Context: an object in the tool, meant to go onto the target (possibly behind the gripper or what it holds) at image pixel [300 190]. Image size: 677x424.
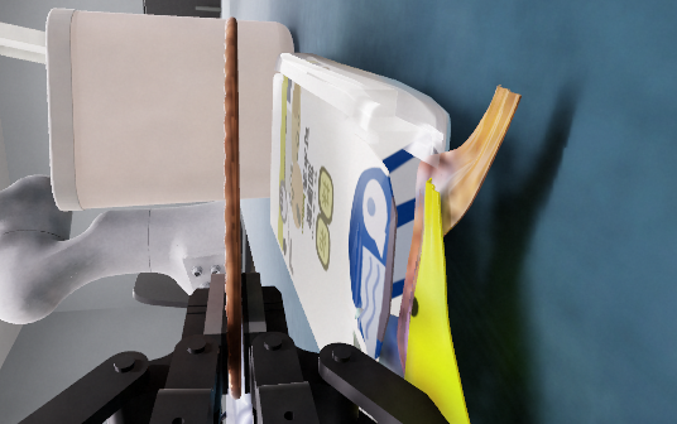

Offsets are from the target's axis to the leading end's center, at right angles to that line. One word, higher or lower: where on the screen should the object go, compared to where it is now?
higher
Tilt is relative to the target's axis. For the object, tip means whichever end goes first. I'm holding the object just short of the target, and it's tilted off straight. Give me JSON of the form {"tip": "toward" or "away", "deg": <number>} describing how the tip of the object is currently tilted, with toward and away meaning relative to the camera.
{"tip": "toward", "deg": 5}
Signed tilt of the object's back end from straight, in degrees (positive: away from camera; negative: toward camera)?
+5°
